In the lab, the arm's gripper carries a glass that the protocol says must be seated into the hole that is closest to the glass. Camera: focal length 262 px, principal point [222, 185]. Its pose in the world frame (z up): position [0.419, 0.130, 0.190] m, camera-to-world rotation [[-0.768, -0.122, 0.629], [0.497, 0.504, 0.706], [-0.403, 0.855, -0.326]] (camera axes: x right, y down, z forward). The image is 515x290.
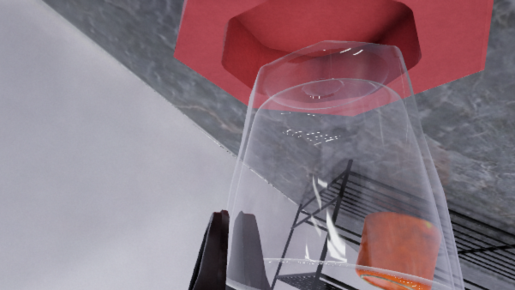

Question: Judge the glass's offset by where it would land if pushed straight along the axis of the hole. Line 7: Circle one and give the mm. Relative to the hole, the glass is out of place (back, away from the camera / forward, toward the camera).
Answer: Back, away from the camera, 7.9 mm
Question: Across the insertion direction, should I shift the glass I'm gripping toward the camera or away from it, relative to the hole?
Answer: I should shift it toward the camera.
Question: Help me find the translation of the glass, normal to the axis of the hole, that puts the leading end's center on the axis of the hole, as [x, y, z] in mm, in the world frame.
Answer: [3.2, -9.2, 3.7]
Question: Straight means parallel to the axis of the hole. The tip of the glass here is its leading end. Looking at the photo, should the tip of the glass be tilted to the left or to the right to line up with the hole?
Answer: To the right.
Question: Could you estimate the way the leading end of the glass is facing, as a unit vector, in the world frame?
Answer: [0.17, -0.38, -0.91]
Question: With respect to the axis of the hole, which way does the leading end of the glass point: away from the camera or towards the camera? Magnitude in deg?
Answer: 1° away
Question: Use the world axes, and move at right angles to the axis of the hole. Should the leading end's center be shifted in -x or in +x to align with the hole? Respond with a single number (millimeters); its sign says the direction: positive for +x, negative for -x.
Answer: 3.2
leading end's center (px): [322, 85]
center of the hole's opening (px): [309, 63]
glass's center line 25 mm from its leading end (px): [322, 139]
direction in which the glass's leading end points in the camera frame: [0.05, -0.99, 0.13]
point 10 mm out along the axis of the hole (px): [305, 86]
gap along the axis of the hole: 5.2 mm
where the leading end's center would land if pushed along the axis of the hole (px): [323, 73]
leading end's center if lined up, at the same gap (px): [307, 75]
